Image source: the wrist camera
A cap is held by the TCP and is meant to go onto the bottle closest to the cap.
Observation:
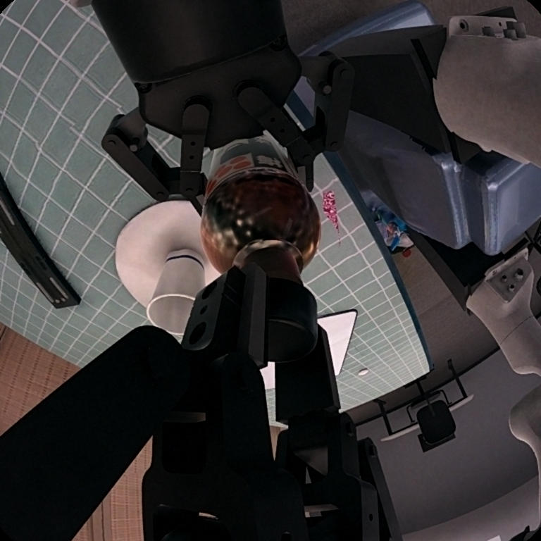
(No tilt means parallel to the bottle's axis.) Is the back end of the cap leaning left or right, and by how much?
Left, 13°
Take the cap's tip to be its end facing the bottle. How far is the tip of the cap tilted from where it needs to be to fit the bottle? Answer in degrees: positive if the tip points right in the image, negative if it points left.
+13°
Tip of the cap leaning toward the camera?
No
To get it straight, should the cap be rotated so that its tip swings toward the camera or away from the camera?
Toward the camera
